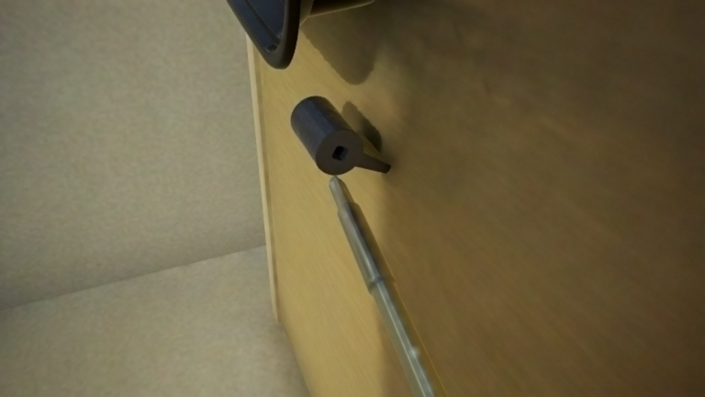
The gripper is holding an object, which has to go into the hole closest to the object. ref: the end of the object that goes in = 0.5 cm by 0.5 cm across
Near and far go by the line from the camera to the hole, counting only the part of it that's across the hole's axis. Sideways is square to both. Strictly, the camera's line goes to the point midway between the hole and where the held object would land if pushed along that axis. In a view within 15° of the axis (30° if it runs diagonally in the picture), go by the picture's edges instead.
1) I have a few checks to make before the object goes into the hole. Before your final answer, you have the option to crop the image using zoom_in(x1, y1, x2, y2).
zoom_in(260, 110, 390, 240)
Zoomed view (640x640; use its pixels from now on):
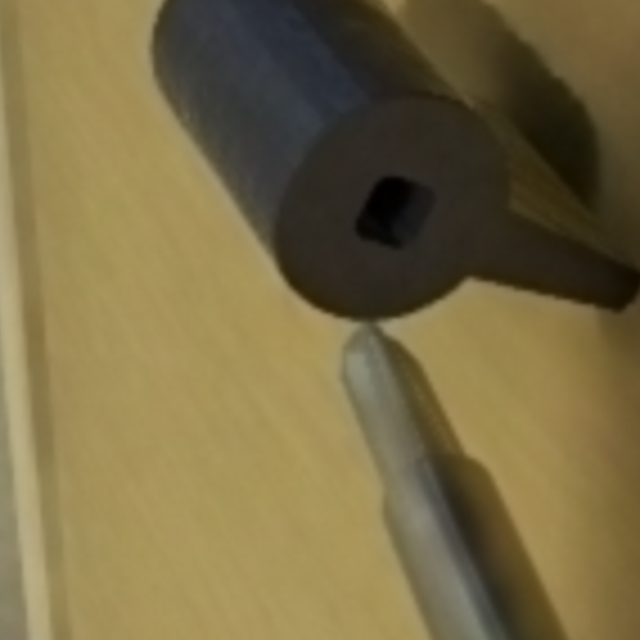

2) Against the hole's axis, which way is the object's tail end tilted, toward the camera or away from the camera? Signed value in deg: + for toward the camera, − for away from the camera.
6

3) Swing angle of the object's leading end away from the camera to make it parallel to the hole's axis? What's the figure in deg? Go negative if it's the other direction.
-6

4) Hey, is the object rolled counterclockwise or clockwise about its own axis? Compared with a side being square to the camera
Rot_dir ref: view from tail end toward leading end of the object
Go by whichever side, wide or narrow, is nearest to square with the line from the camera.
Counterclockwise

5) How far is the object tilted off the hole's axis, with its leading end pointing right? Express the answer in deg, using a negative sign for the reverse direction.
6

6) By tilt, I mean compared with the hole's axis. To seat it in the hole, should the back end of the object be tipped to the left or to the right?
right

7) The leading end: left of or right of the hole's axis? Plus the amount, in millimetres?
Left, 7.2 mm

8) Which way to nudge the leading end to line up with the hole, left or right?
Right

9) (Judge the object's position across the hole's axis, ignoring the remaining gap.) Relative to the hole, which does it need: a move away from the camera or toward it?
away

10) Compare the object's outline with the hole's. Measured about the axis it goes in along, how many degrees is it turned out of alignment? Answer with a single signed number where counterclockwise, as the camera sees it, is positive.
-14 degrees

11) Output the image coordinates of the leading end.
[362, 330]

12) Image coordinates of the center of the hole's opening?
[395, 212]

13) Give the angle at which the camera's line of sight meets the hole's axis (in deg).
38°

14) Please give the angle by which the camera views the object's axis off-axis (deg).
34°

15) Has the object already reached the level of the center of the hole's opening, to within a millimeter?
No

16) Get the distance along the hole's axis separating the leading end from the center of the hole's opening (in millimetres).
15.0 mm

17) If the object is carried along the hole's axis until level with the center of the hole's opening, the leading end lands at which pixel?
[291, 228]
